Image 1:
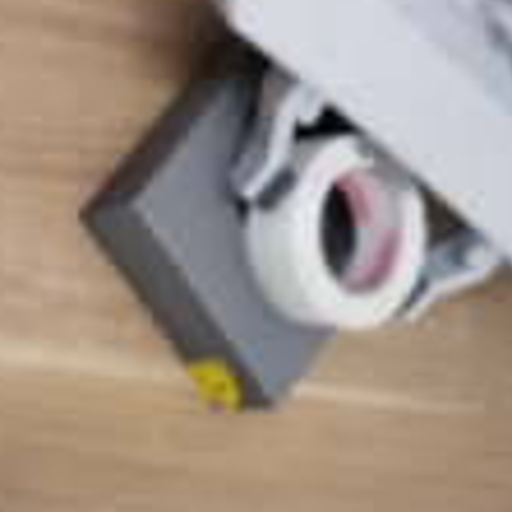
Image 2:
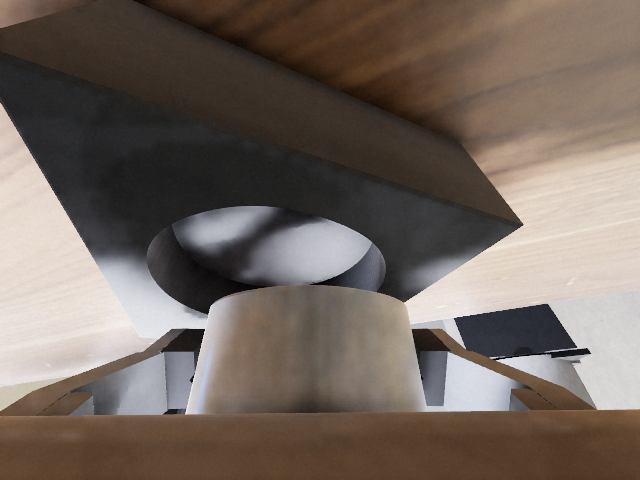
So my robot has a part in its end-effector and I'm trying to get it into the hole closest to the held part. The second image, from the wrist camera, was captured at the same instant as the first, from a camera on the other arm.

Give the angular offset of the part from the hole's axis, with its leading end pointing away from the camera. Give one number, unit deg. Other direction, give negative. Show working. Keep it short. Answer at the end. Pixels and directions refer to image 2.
Leading end at (309,317)
20 mm back along its center line: (309,382)
If it were straight, that would be at (310,381)
The difference has a component of 1.4 px away from the camera
At about 0.56 px/mm, that's 1.4 / 0.56 = 2.5 mm
Its rear end leans asin(2.5 / 20) = 7° that way, so its leading end points toward the camera
So: -7

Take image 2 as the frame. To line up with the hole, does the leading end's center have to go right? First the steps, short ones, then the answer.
Leading end at (309,317), hole at (274,286)
Gap along the axis ≈ 4.3 mm
Pushed straight in, it lands at (309,306)
Its miss has a component of 35.5 px right
Scale that way ≈ 2.91 px/mm
Offset = 35.5 / 2.91 = 12.2 mm
So: no

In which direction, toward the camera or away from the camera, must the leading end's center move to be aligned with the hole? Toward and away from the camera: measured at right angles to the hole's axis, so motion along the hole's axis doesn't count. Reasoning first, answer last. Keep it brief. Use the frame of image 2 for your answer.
Image 2: leading end at (309,317), hole at (274,286)
Image 1: leading end at (314,233), hole at (298,181)
Let g be the gap along the axis, d the offset away from image 2's camera, and s the offset to the right in image 2
s ≈ 12.2 mm
In image 2 it looks 10.3 mm out along the axis: 0.89 g + 0.46 d - 0.04 s = 10.3
In image 1 it looks 2.1 mm out along the axis: 0.7 g - 0.49 d + 0.53 s = 2.1
Solving: g = 4.3 mm, d = 15.1 mm
So: toward

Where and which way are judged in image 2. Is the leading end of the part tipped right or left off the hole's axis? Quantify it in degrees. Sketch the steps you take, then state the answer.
Leading end at (309,317)
20 mm back along its center line: (309,382)
If it were straight, that would be at (310,381)
The difference has a component of 0.7 px left
At about 3.19 px/mm, that's 0.7 / 3.19 = 0.2 mm
Its rear end leans asin(0.2 / 20) = 1° that way, so its leading end points right
So: right, 1°
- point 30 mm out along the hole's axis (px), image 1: (352,169)
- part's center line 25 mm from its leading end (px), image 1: (356,232)
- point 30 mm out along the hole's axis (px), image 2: (264,399)
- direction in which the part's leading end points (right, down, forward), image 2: [-0.02, -0.85, 0.52]
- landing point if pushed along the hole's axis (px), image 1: (306,234)
